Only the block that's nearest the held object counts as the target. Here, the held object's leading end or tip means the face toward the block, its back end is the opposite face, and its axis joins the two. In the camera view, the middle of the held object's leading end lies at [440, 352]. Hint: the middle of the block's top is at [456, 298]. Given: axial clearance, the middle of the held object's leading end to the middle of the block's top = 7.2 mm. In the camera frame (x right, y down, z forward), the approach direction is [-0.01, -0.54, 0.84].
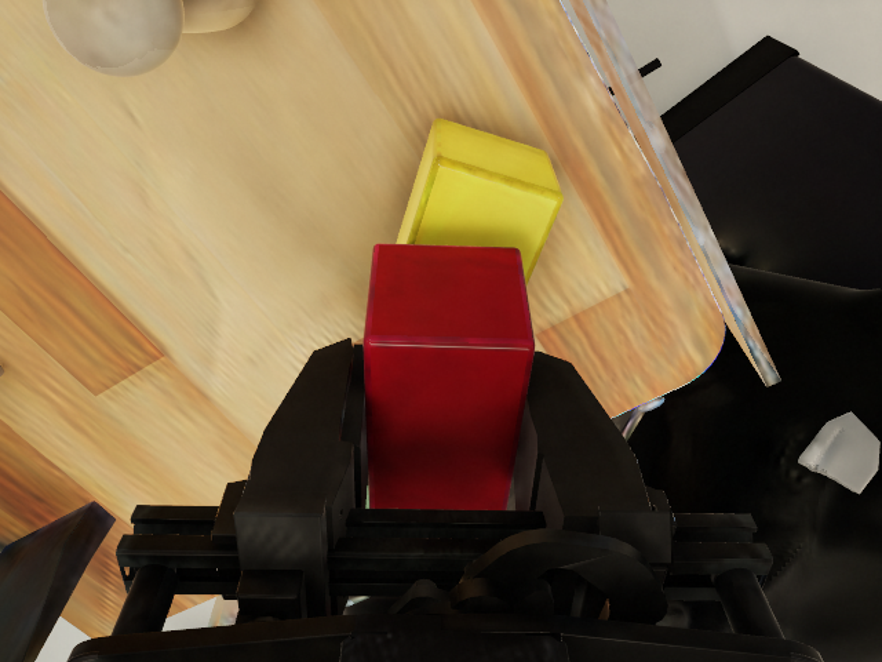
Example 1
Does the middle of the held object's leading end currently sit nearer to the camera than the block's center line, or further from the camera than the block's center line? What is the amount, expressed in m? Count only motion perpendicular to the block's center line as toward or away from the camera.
0.0099 m further

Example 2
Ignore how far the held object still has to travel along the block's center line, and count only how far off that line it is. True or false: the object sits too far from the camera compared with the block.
True

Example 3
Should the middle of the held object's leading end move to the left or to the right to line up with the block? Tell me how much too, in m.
0.0039 m right

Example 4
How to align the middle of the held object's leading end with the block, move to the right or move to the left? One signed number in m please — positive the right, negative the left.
0.0039

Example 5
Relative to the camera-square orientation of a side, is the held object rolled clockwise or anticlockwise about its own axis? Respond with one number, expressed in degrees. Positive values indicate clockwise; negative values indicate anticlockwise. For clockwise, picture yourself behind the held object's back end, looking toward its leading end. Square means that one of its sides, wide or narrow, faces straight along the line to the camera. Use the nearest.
3

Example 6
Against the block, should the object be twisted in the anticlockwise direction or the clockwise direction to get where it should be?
clockwise

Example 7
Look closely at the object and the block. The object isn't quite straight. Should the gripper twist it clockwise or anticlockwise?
clockwise

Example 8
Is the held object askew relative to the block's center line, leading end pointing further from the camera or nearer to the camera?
Nearer
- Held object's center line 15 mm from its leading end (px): [441, 401]
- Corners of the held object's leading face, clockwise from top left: [372, 240], [521, 244], [493, 440], [377, 438]
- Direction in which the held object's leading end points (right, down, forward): [-0.01, -0.66, 0.75]
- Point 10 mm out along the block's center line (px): [457, 321]
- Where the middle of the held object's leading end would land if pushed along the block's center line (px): [440, 335]
